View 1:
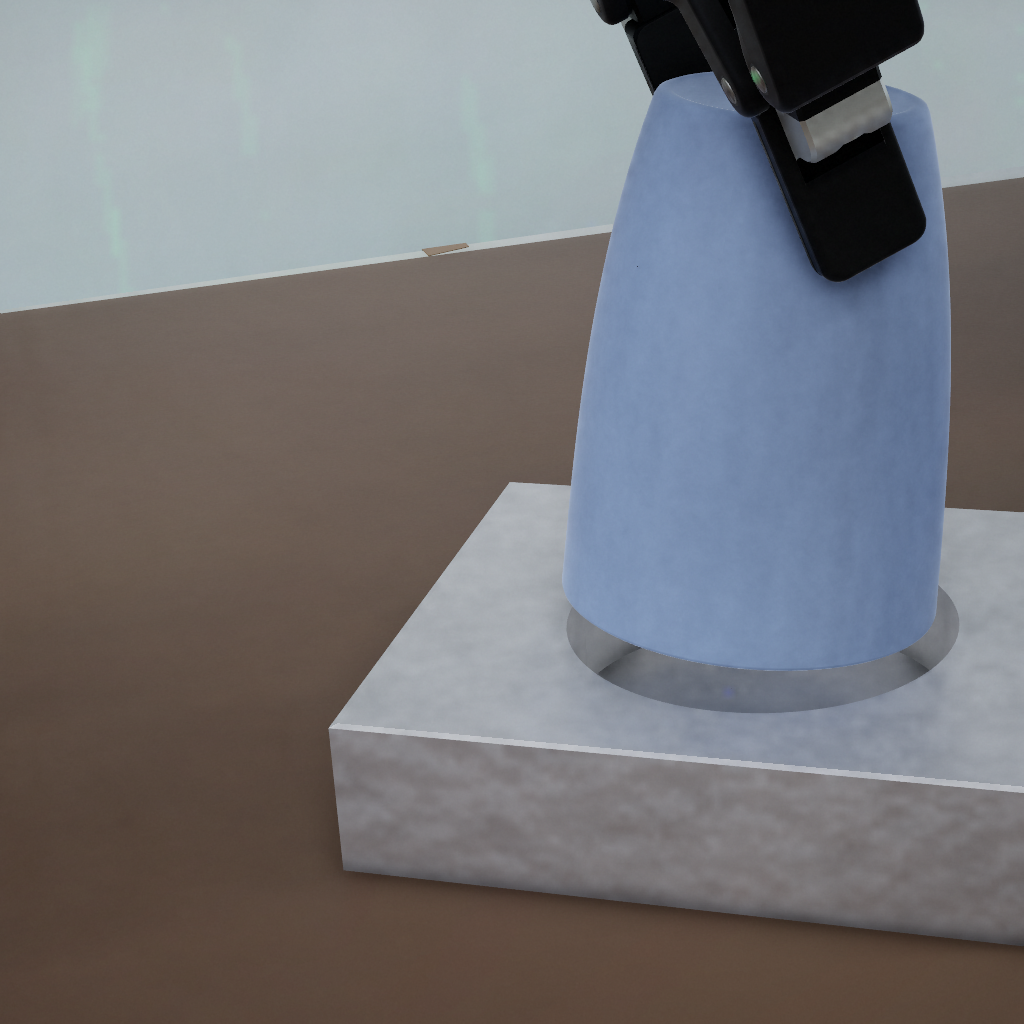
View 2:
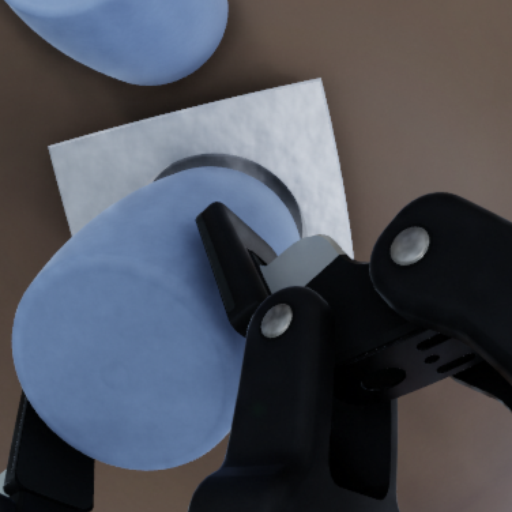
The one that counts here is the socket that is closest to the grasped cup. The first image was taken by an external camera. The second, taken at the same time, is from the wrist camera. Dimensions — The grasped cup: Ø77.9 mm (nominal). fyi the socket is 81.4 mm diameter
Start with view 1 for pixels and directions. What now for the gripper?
Swing the grasped cup's back end 6° to the left and 3° nearer to the camera, pivoting on its leading end. Shift the grasped cup 3 mm to the right and 3 mm nearer to the camera. Then guide it straight in.
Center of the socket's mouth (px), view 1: (761, 619)
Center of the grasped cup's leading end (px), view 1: (747, 593)
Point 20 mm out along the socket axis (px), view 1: (759, 532)
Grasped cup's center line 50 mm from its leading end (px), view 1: (767, 365)
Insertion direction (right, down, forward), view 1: [0.06, 0.92, 0.40]
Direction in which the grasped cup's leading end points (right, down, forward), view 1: [-0.04, 0.93, 0.36]
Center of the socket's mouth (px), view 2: (214, 247)
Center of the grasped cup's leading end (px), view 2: (210, 258)
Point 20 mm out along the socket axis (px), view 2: (209, 261)
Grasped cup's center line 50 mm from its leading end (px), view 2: (180, 295)
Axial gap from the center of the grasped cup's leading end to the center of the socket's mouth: 5 mm
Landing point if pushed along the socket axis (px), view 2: (211, 254)
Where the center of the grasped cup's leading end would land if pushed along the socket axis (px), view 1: (748, 614)
